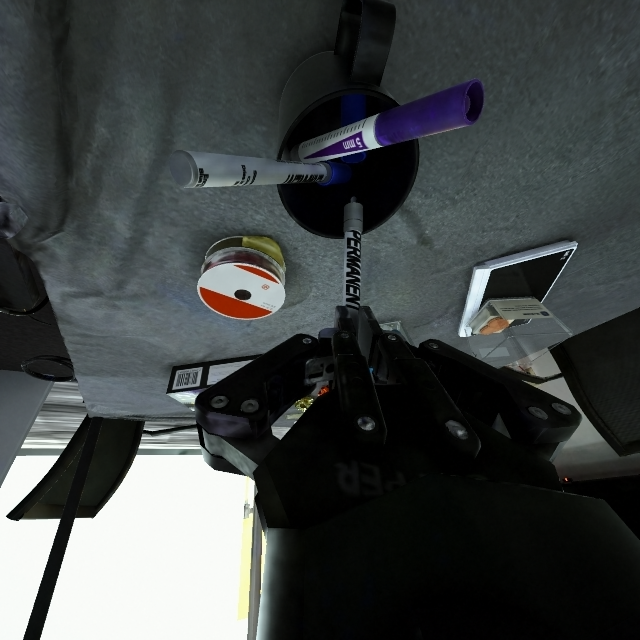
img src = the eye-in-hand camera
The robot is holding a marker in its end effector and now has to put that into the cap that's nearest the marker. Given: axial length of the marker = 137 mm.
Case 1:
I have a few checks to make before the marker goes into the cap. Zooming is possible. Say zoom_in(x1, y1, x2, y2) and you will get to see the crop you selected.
zoom_in(280, 140, 440, 300)
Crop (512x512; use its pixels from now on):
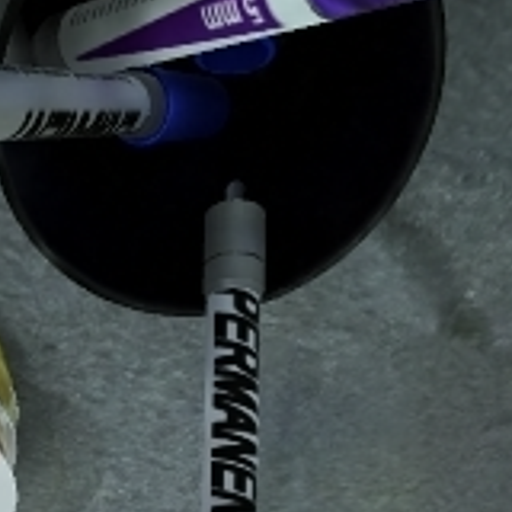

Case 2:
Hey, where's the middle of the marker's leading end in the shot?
(235, 181)

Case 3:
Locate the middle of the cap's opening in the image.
(234, 55)

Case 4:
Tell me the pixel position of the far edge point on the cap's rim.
(234, 72)

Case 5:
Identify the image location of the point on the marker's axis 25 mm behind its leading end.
(233, 292)

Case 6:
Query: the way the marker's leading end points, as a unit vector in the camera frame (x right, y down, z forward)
[0.03, -0.99, 0.11]

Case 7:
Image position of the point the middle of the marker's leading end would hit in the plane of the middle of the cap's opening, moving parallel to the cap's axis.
(236, 67)

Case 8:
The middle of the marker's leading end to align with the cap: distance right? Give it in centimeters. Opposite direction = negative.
-0.04

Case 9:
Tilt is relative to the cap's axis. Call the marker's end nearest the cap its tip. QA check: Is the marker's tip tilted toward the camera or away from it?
The tip is tilted 12° away from the camera.

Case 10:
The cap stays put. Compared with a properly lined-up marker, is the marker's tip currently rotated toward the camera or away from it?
The tip is rotated 12° away from the camera.

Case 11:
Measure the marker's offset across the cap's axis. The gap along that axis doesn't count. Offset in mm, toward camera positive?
-5.1 mm
